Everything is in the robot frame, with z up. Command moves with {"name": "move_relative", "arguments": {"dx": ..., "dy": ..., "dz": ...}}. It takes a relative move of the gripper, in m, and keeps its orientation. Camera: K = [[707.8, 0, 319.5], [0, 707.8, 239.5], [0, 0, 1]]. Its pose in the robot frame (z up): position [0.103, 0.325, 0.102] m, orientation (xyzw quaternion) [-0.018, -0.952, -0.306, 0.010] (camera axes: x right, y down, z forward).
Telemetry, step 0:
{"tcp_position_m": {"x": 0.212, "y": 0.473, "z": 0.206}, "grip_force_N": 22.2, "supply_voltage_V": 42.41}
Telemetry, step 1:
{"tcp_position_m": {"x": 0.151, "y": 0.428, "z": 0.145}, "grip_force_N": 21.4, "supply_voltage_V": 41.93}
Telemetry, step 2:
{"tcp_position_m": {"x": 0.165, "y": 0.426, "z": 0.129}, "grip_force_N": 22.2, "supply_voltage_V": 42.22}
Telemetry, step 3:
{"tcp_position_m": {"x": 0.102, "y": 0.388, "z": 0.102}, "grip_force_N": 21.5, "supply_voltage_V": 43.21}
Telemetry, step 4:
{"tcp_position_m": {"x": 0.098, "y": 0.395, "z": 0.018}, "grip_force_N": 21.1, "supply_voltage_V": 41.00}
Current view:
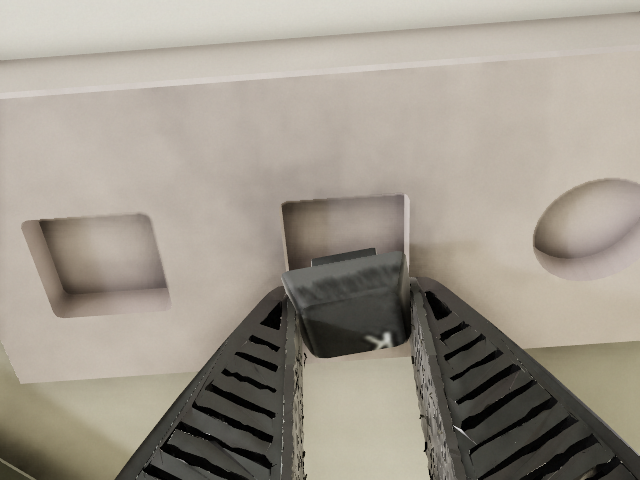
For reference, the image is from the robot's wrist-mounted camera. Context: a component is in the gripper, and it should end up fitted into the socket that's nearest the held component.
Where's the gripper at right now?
{"x": 0.098, "y": 0.395, "z": 0.018}
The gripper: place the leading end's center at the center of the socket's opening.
{"name": "move_relative", "arguments": {"dx": 0.000, "dy": -0.002, "dz": -0.004}}
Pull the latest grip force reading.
21.1 N
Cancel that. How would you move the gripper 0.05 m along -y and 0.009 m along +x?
{"name": "move_relative", "arguments": {"dx": 0.009, "dy": -0.050, "dz": 0.000}}
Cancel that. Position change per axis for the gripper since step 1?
{"x": -0.053, "y": -0.033, "z": -0.127}
